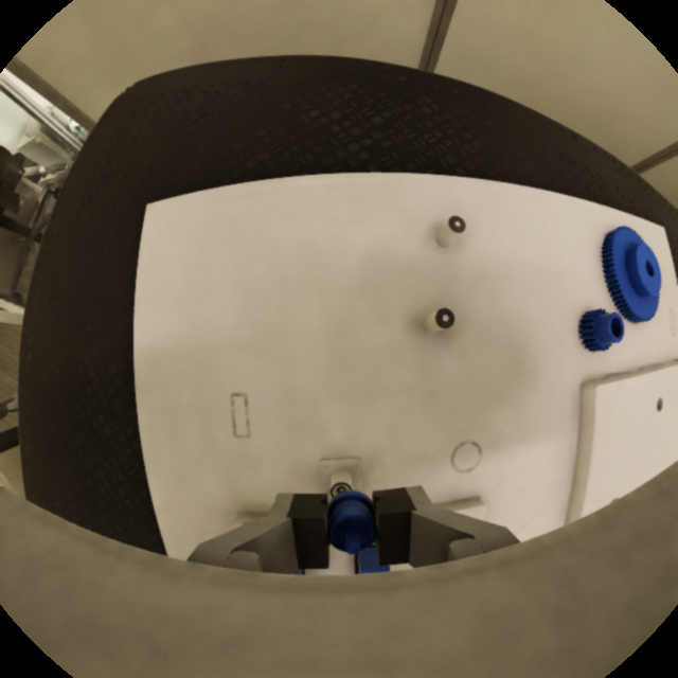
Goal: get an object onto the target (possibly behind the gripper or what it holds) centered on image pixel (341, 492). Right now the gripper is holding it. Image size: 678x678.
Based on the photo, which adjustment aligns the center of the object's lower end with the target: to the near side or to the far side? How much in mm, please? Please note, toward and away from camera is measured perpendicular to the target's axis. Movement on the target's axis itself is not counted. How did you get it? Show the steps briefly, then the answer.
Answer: Leading end at (350, 509), target at (341, 492)
Gap along the axis ≈ 20.2 mm
Pushed straight on, it lands at (349, 484)
Its miss has a component of 7.5 px to the near side
Scale that way ≈ 2.29 px/mm
Offset = 7.5 / 2.29 = 3.3 mm
Answer: 3.3 mm to the far side
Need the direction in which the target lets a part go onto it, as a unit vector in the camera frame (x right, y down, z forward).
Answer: [0.01, 0.07, 1.00]
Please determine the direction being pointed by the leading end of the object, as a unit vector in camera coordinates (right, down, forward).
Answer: [0.01, 0.06, 1.00]
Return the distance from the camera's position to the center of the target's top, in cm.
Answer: 11.8 cm
